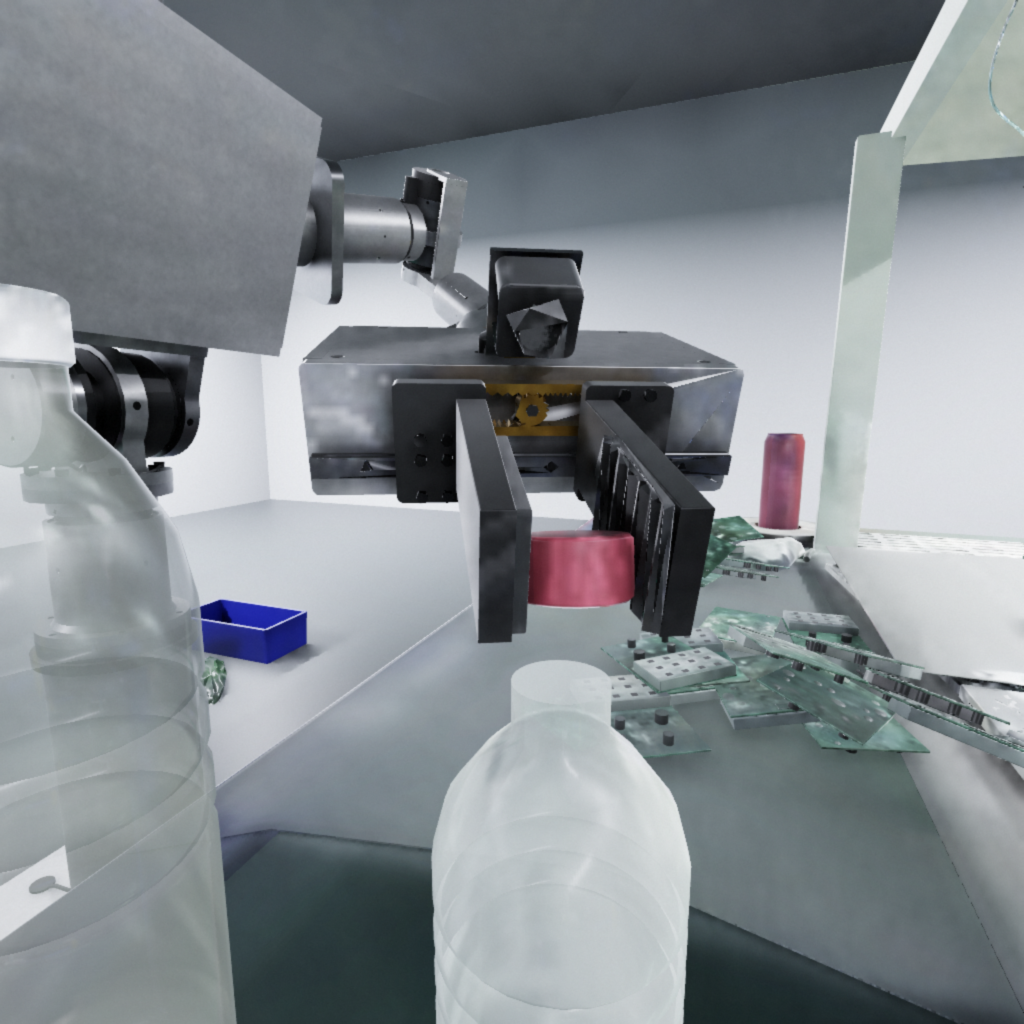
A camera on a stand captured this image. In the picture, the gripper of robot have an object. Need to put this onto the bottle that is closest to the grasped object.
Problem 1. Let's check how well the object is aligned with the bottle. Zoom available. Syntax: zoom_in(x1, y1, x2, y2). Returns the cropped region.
zoom_in(430, 450, 740, 760)
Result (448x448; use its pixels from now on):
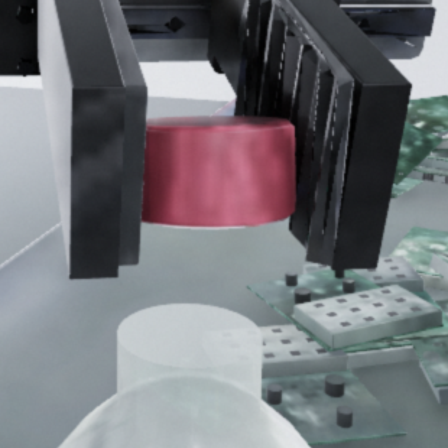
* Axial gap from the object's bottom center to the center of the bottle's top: 18.4 mm
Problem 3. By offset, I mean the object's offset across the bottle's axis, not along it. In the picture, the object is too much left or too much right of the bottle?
Too much right
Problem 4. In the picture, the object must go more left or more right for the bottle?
More left
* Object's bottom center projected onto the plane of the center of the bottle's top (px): (207, 330)
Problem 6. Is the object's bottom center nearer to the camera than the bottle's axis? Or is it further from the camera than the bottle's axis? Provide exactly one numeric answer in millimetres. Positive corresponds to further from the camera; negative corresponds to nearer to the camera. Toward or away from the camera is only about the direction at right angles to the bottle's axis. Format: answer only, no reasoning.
1.1
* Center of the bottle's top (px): (189, 332)
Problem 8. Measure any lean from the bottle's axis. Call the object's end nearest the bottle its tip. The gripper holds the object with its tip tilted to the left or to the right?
The tip is tilted to the right.
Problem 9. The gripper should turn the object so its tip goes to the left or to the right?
So the tip goes to the left.
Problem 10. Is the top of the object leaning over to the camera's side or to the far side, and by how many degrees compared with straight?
To the far side, 8 degrees.
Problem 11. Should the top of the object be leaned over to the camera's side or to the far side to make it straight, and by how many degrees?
To the camera's side, 8 degrees.
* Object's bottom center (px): (209, 214)
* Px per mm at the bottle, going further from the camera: 2.9
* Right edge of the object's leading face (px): (295, 214)
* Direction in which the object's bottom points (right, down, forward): [0.02, 1.00, 0.03]
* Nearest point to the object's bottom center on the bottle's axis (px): (191, 215)
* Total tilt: 8°
